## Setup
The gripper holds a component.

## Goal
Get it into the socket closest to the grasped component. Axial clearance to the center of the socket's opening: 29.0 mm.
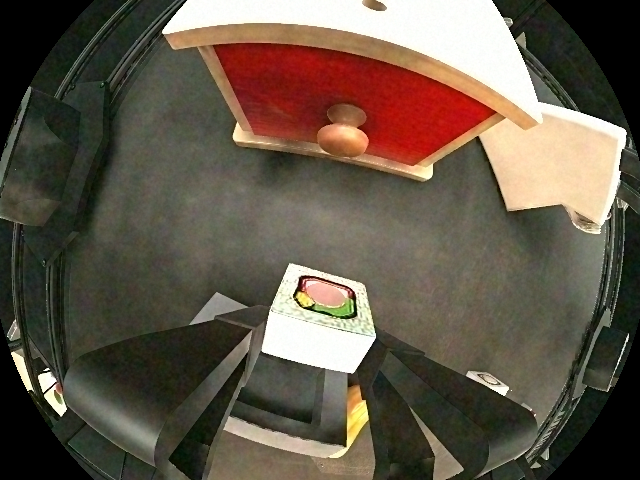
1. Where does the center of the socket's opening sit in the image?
(286, 381)
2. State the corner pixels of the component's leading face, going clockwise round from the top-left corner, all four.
(280, 298), (349, 317), (353, 374), (260, 352)
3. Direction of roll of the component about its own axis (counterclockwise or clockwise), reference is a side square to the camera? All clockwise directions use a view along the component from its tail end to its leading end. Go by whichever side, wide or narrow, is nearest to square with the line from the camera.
counterclockwise
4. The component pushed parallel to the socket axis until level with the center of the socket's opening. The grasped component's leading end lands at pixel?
(291, 368)
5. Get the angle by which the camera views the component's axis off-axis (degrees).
48 degrees
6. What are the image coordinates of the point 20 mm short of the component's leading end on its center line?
(325, 298)
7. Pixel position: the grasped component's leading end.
(312, 333)
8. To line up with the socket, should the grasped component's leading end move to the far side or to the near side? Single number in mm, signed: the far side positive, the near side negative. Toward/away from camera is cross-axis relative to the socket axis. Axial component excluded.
-9.2
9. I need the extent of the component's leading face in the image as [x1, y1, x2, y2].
[260, 298, 353, 374]
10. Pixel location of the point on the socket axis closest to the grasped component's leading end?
(307, 347)
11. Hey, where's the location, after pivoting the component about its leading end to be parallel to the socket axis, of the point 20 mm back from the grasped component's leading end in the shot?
(330, 300)
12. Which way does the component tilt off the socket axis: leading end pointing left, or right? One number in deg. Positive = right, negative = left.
6
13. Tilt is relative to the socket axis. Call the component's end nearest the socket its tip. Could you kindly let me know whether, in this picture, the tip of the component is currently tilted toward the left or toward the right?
The tip is tilted toward the right.
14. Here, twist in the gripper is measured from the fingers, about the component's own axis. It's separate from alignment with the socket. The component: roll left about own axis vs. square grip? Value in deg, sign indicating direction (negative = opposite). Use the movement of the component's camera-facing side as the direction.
2
